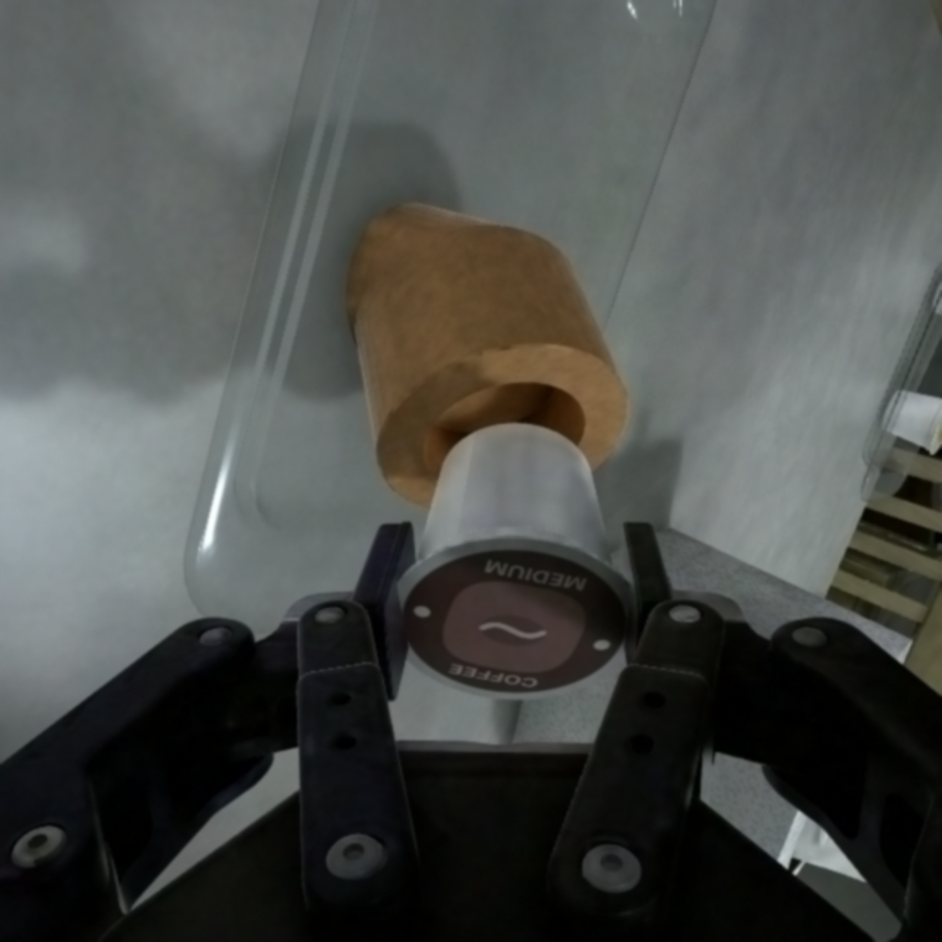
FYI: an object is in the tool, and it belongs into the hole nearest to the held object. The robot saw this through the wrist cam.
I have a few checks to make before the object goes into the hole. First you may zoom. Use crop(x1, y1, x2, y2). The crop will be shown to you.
crop(320, 240, 730, 650)
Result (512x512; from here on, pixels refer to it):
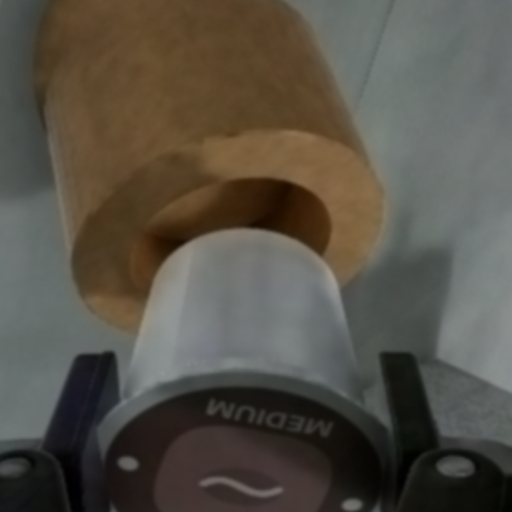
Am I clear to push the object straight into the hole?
No. Tilt the object's back end 11° to the right and 15° further from the camera, pivoting on its leading end. Then slide it straight in.
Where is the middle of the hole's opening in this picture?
(231, 250)
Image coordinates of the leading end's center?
(244, 301)
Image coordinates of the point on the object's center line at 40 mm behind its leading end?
(241, 465)
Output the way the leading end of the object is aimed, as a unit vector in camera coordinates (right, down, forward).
[0.05, -0.65, 0.75]
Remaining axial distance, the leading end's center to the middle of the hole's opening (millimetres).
13.1 mm
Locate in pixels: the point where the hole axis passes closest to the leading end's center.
(246, 302)
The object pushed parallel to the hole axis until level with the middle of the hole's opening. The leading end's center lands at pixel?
(229, 250)
